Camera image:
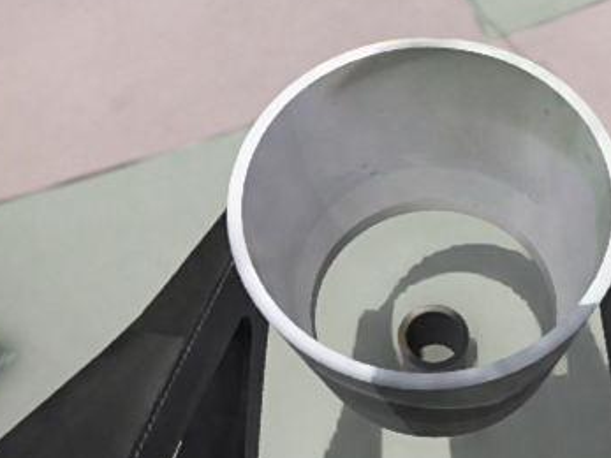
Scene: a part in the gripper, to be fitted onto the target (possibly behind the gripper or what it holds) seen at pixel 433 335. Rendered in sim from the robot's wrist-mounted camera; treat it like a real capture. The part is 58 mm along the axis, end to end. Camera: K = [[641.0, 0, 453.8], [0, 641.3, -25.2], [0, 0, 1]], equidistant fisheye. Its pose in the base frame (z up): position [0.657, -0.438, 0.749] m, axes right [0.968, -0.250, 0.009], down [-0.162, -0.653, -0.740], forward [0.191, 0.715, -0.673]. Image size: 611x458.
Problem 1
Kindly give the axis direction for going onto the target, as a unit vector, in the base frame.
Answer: [0.00, 0.00, -1.00]
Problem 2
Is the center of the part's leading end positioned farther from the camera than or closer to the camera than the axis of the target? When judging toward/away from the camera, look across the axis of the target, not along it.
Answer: closer
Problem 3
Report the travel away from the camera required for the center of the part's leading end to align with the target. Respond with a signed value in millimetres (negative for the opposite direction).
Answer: 3
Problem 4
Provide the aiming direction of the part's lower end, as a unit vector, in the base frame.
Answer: [0.00, 0.01, -1.00]
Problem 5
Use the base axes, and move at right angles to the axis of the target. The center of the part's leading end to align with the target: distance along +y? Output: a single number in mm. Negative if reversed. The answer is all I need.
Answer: 3
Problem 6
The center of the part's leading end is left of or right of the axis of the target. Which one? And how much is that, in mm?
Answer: 0 mm
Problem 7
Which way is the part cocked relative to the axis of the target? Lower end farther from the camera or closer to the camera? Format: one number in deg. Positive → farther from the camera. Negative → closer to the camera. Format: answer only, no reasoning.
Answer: 1
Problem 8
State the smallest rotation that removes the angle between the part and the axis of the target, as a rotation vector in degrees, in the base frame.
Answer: [-1, 0, 0]
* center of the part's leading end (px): x=433, y=314
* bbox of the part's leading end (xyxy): [307, 203, 562, 437]
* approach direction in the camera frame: [-0.01, 0.74, 0.67]
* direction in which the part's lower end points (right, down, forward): [-0.01, 0.73, 0.68]
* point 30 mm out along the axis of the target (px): x=430, y=299
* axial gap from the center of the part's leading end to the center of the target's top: 29 mm
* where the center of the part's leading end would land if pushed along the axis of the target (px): x=436, y=347
